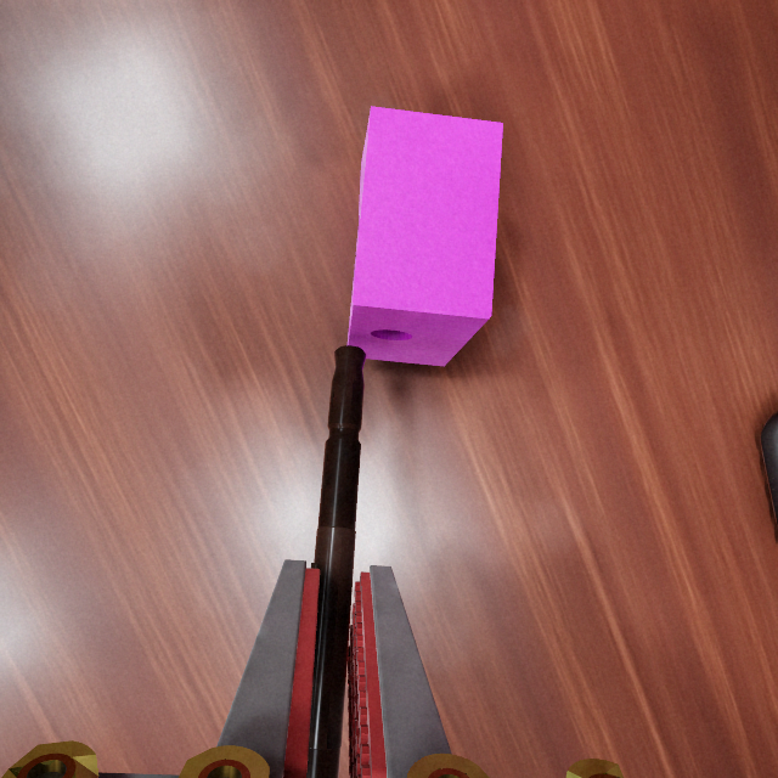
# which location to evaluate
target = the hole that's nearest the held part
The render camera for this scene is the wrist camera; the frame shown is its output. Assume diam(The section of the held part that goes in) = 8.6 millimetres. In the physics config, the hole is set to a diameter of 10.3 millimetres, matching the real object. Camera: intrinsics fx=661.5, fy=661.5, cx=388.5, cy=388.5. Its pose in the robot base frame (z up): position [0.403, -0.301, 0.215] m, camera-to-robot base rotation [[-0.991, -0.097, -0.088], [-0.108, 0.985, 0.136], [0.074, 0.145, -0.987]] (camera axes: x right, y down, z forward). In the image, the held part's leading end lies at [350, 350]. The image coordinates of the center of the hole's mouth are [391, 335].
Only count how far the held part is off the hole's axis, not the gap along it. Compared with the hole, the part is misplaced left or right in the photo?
Left

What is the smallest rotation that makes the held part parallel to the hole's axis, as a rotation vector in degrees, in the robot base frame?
[-11, 0, -1]

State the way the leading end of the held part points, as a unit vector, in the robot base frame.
[0.01, -0.89, -0.46]

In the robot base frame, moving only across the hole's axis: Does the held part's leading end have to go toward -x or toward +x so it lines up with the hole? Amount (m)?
-x, 0.0094 m

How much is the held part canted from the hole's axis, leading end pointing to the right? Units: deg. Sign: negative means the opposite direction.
-1.2

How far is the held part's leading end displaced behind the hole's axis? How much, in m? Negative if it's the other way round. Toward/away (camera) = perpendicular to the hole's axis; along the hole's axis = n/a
0.0065

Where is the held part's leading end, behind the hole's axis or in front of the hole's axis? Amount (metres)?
Behind, 0.0065 m

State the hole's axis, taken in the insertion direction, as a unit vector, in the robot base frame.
[0.00, -0.96, -0.29]

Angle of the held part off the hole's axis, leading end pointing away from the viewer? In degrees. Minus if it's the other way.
10.8

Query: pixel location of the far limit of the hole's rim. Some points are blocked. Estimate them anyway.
[390, 339]

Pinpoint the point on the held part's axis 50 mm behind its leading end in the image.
[334, 555]

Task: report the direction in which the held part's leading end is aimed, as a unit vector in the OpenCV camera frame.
[0.05, -0.94, 0.33]

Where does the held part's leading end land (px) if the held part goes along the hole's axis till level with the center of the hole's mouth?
[351, 337]
